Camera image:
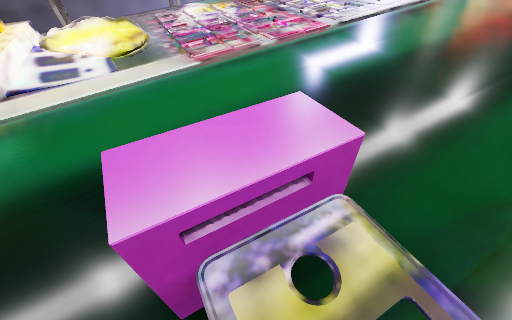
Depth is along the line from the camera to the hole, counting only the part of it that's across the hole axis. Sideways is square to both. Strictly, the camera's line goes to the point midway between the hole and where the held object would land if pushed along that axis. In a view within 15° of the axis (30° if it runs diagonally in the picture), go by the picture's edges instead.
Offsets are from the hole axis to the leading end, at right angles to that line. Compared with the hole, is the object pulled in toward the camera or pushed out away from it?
Pulled in

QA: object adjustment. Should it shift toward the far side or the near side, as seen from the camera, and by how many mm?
Far side, 4.4 mm

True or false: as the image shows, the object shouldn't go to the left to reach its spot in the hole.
False

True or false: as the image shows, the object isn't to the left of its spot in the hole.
True
